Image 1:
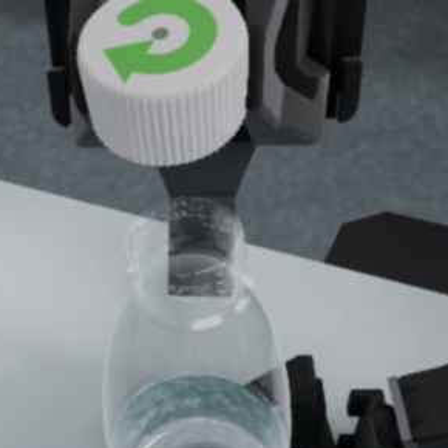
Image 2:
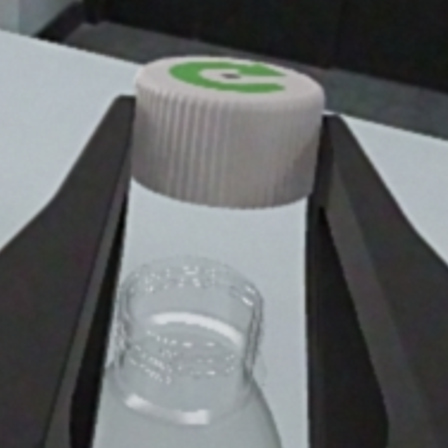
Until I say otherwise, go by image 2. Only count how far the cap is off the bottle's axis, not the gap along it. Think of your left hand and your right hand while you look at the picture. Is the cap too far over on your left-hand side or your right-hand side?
It's too far over on the right-hand side.
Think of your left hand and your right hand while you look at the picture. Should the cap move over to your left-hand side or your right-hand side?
It should move over to the left-hand side.
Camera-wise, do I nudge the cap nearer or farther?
farther
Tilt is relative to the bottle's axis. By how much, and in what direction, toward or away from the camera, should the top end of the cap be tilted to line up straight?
12° toward the camera
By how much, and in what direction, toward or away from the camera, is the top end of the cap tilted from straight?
12° away from the camera
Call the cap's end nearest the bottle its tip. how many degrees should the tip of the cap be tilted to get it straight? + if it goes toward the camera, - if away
-12°
